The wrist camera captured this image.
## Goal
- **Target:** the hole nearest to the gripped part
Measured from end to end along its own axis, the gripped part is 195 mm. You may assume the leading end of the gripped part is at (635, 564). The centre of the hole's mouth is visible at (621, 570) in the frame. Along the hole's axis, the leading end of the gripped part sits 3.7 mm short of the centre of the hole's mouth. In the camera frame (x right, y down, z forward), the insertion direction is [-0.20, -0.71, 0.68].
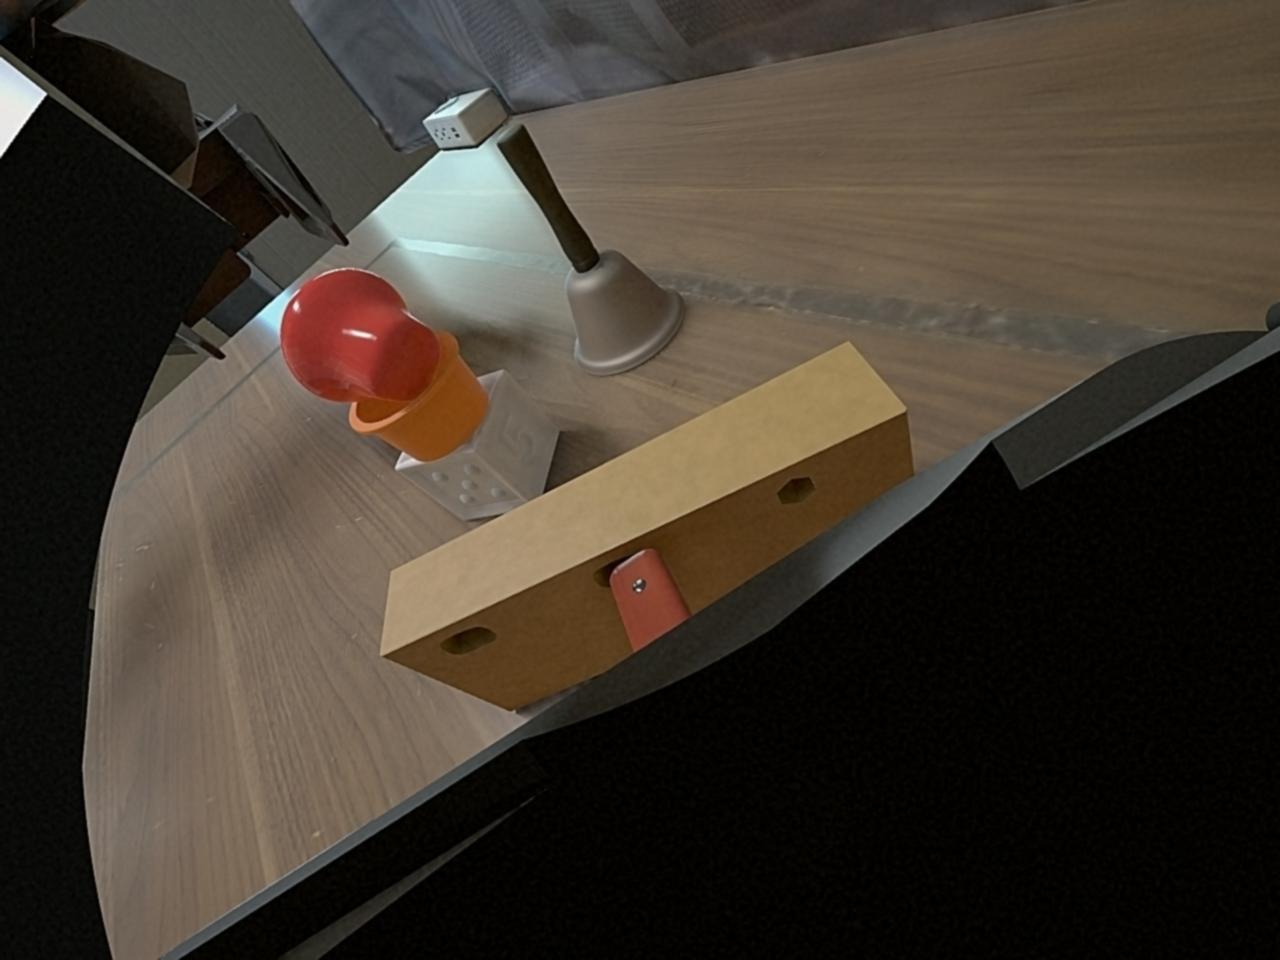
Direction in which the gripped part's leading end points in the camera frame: [-0.28, -0.50, 0.82]
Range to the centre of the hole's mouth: 16.7 cm
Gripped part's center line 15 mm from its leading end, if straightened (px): (646, 609)
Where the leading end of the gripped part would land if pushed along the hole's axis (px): (632, 554)
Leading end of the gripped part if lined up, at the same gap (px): (623, 581)
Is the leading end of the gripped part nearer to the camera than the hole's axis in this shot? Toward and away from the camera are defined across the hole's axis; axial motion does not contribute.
Yes
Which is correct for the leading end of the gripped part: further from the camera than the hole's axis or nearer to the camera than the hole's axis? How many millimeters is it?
7.0 mm nearer
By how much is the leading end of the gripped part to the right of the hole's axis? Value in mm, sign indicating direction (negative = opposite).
4.4
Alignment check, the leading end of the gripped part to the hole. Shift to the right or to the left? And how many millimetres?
4.4 mm left
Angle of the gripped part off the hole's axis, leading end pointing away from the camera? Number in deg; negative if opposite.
14
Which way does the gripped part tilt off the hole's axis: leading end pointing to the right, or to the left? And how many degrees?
6° left
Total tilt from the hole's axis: 15°
